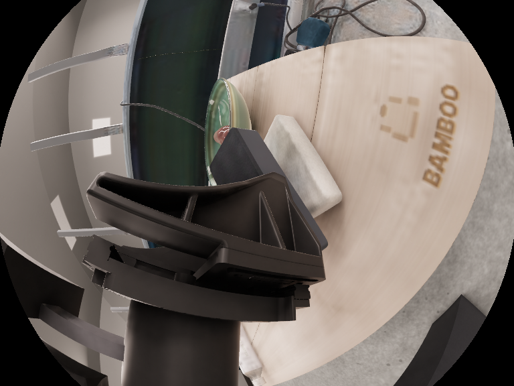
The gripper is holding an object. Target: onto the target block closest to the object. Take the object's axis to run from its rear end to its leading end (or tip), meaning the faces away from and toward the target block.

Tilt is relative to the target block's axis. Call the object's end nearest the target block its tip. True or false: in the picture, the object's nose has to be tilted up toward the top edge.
False

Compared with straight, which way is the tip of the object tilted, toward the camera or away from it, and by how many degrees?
Away from the camera, 16°

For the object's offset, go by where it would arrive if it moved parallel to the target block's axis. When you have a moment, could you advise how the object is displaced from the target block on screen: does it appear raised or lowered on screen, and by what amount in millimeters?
Lowered, 23 mm

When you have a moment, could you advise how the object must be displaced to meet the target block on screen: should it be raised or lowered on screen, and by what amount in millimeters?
Raised, 23 mm

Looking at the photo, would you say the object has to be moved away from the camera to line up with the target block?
Yes

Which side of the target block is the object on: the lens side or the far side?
the lens side

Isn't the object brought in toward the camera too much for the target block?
Yes
